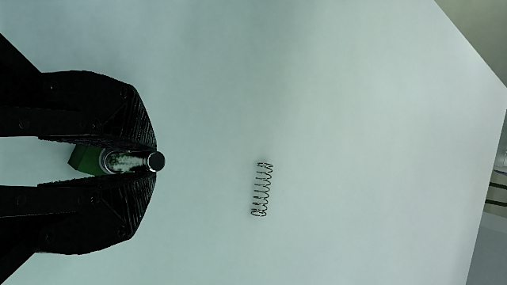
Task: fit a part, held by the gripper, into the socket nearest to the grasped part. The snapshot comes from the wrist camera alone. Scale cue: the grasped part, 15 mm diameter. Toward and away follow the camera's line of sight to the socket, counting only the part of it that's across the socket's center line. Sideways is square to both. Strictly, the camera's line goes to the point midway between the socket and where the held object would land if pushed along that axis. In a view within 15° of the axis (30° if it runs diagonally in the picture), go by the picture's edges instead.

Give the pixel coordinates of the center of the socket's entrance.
(116, 159)

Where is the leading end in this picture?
(114, 162)

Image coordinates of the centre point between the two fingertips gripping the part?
(149, 161)

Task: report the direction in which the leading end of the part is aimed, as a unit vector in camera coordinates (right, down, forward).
[-0.66, 0.05, 0.75]

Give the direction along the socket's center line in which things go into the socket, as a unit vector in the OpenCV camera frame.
[-0.63, -0.14, 0.76]

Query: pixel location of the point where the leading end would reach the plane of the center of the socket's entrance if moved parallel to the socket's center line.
(110, 159)

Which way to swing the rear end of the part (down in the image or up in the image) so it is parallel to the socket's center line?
down

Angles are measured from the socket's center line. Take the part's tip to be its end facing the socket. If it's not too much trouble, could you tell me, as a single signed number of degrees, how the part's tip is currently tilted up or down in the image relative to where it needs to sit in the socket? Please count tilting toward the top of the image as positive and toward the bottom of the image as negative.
-10°

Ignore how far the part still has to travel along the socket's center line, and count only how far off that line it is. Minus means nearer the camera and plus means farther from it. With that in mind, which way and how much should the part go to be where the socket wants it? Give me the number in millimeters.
+2.5 mm

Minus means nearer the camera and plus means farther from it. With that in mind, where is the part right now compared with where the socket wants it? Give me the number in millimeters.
-2.5 mm
